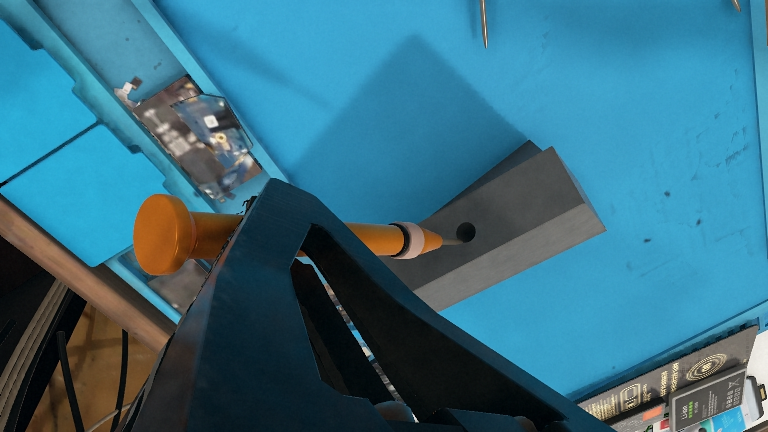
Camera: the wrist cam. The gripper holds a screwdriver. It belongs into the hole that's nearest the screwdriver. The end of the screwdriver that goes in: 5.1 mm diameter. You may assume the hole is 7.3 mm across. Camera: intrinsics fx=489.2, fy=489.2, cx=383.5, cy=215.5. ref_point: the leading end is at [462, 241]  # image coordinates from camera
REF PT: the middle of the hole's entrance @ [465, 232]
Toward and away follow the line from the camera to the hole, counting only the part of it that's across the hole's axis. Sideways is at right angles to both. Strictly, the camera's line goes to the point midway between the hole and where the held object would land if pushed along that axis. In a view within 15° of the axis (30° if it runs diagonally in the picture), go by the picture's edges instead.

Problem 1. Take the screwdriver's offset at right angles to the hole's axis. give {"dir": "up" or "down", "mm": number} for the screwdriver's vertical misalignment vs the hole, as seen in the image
{"dir": "down", "mm": 3.5}
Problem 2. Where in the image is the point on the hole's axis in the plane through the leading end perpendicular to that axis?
[463, 231]
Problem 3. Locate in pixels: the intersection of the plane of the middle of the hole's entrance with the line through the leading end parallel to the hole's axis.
[464, 242]
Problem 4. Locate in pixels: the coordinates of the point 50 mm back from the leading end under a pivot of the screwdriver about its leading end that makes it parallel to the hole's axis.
[385, 206]
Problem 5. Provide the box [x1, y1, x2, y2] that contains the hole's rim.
[456, 222, 475, 242]
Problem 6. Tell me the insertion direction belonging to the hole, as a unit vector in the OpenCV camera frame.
[0.53, 0.23, 0.81]
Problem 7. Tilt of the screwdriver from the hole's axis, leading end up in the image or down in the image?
Up
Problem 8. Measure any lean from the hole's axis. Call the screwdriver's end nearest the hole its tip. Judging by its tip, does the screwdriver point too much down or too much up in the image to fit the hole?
up
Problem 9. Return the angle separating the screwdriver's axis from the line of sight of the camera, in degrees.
26°
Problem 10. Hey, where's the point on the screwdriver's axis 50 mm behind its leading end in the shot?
[377, 239]
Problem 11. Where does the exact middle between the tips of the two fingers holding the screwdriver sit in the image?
[274, 221]
